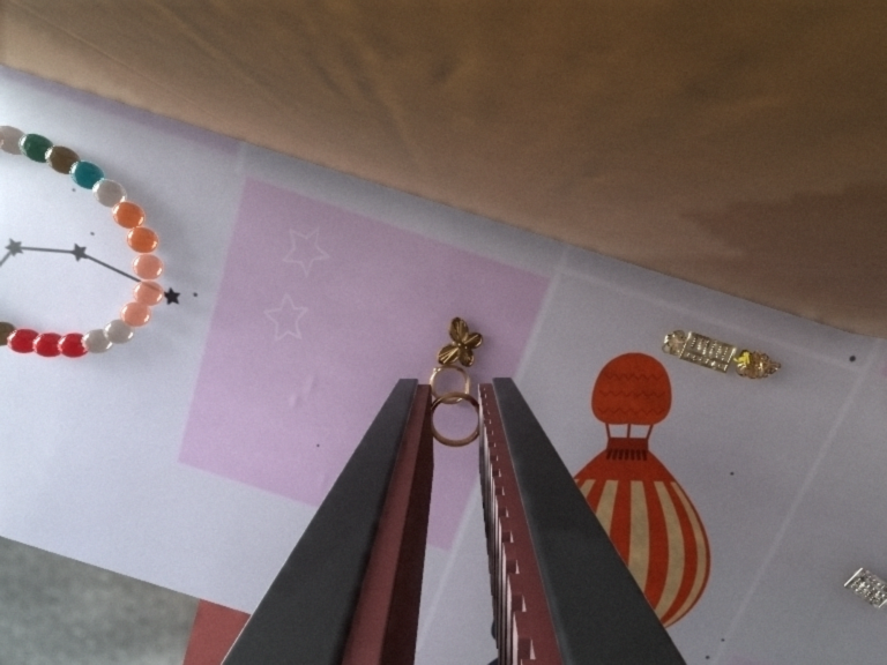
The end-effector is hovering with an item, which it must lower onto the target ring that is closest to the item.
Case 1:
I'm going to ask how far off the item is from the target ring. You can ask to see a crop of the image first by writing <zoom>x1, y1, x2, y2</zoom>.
<zoom>380, 330, 520, 470</zoom>
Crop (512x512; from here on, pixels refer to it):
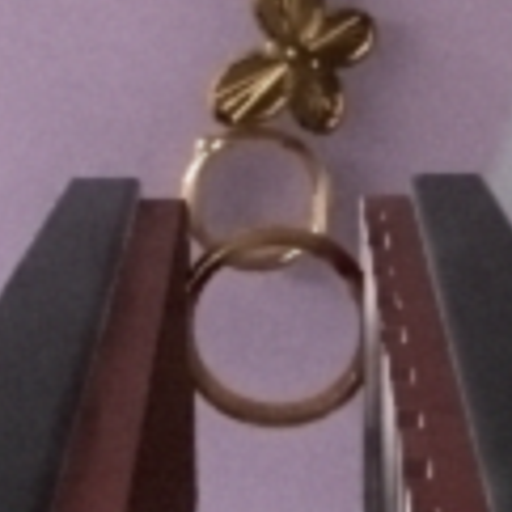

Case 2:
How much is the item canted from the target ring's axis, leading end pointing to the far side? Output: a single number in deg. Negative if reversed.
-0.1

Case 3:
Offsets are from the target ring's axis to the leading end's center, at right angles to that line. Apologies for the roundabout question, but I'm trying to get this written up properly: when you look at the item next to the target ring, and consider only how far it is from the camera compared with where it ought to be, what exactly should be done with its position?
Move it farther from the camera
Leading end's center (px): (282, 317)
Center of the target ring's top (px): (251, 200)
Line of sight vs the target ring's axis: 16.0 deg
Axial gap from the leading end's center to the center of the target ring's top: 33.2 mm
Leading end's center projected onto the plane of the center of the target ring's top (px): (283, 176)
